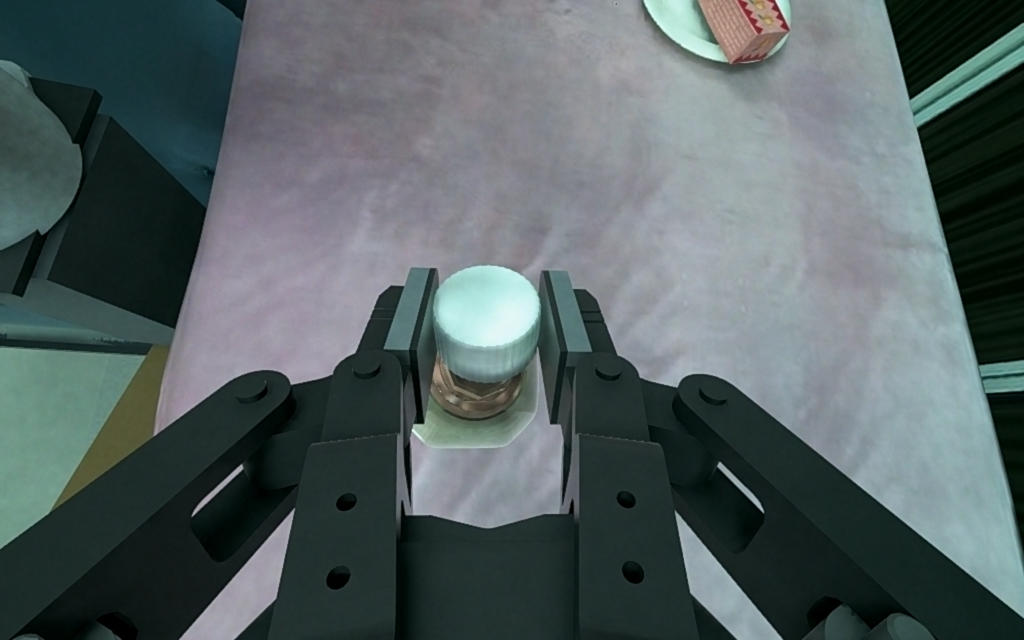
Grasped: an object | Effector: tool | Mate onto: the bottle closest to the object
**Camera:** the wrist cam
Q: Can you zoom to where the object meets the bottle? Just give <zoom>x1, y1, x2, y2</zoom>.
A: <zoom>370, 260, 560, 450</zoom>
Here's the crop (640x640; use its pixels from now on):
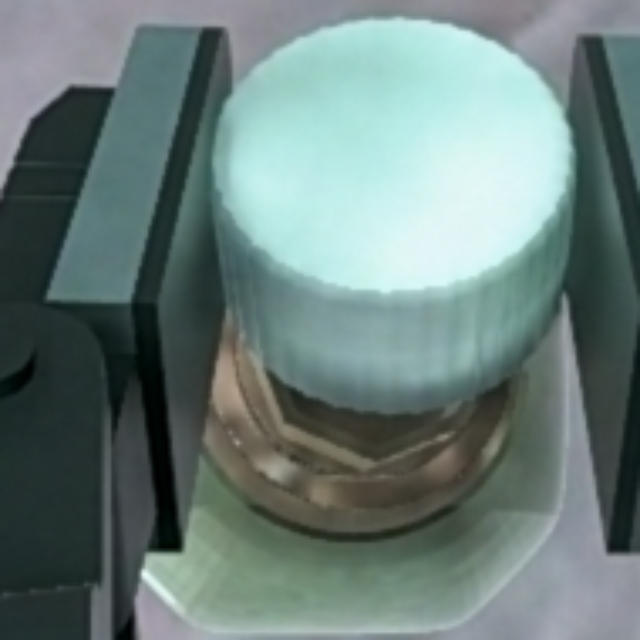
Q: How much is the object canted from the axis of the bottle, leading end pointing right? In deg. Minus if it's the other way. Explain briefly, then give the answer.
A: Leading end at (395, 267)
10 mm back along its center line: (393, 193)
If it were straight, that would be at (410, 242)
The difference has a component of 15.4 px left
At about 12.71 px/mm, that's 15.4 / 12.71 = 1.2 mm
Its back end leans asin(1.2 / 10) = 7° that way, so its leading end points right
Final answer: 7
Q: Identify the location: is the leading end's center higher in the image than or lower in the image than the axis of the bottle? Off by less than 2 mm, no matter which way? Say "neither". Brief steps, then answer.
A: Leading end at (395, 267), bottle at (377, 333)
Gap along the axis ≈ 14.2 mm
Pushed straight on, it lands at (378, 296)
Its miss has a component of 36.0 px toward the top of the picture
Scale that way ≈ 10.63 px/mm
Offset = 36.0 / 10.63 = 3.4 mm
Final answer: higher
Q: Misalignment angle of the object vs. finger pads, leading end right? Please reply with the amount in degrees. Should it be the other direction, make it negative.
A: 1
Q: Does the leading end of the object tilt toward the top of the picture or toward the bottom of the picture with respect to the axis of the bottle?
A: down
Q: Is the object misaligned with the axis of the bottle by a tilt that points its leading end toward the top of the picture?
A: no
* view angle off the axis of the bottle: 11 degrees
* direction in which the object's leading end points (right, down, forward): [-0.03, 0.62, 0.79]
